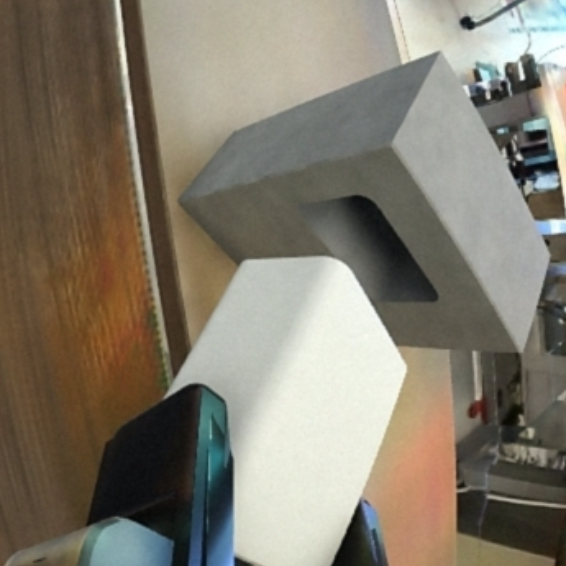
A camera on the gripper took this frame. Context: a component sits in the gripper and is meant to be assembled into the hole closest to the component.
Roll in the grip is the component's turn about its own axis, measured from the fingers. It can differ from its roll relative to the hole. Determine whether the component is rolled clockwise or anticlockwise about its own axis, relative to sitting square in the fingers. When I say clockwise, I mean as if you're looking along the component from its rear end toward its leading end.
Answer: Clockwise
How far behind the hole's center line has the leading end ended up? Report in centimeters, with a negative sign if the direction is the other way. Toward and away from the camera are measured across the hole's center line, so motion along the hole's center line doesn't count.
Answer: -2.1
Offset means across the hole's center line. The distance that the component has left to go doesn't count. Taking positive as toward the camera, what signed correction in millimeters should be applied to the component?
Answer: -21 mm
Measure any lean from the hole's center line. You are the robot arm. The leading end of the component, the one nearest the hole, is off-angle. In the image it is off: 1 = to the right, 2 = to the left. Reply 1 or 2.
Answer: 2
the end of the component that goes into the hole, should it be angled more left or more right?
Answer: right
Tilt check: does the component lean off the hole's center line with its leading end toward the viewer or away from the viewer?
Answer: Away
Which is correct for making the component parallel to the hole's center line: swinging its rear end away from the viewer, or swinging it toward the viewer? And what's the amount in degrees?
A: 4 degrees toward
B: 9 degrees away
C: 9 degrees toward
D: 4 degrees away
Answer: D
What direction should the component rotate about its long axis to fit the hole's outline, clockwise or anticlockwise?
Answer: Anticlockwise
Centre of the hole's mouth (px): (370, 254)
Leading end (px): (330, 318)
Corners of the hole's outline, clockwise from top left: (292, 206), (367, 192), (445, 302), (372, 302)
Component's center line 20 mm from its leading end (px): (290, 408)
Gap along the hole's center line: 3.0 cm
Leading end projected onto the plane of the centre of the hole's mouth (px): (389, 208)
